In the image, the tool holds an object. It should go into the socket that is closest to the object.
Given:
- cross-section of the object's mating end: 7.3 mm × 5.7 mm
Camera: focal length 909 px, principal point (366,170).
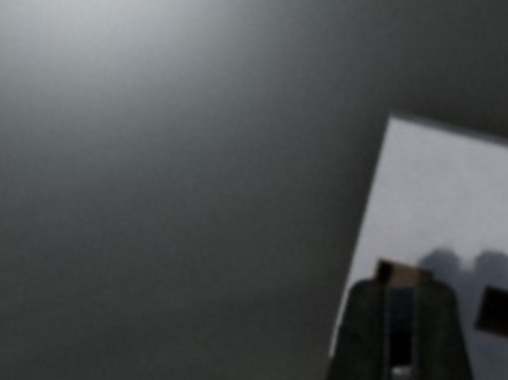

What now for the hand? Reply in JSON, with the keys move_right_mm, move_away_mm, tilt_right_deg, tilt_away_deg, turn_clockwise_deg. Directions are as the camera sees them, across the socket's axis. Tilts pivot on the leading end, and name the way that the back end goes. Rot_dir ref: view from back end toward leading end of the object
{"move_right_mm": -0.1, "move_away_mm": 3.3, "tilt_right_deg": 1, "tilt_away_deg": -15, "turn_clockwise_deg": 25}
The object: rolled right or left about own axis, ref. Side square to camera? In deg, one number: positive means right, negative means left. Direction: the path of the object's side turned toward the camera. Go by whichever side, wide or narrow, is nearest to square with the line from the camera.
-11
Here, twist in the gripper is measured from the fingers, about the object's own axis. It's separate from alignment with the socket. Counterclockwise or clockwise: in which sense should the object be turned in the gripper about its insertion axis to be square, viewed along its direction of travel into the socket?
Clockwise
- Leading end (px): (401,301)
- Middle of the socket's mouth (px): (400,287)
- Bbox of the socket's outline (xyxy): [370, 261, 430, 312]
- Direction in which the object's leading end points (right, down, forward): [0.04, -0.42, 0.91]
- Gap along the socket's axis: 0.0179 m
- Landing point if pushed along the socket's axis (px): (401,268)
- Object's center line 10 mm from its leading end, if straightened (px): (401,324)
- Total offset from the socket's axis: 0.0033 m
